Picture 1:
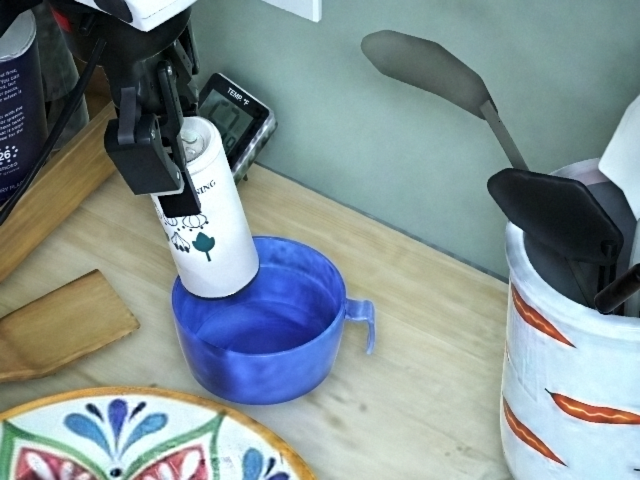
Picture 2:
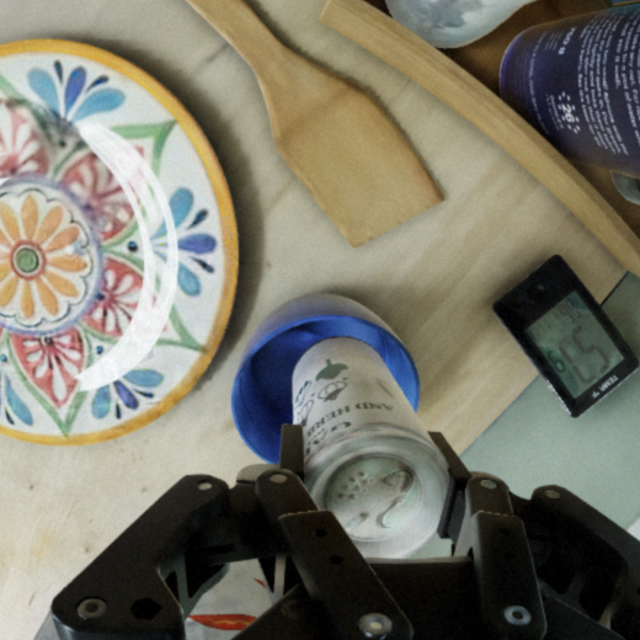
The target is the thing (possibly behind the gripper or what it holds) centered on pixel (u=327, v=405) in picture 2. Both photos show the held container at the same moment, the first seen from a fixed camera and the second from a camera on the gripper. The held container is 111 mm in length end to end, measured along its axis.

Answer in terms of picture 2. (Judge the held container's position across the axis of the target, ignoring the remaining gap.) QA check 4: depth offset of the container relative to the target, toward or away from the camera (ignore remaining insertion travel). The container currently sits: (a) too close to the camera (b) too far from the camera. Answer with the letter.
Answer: a

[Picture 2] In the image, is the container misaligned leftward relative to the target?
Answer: No

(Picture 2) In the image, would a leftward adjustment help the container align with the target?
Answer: Yes

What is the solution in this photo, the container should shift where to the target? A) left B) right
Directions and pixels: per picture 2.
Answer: A

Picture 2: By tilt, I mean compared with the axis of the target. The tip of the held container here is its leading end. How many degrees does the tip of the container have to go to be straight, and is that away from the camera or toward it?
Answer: 11°, toward the camera
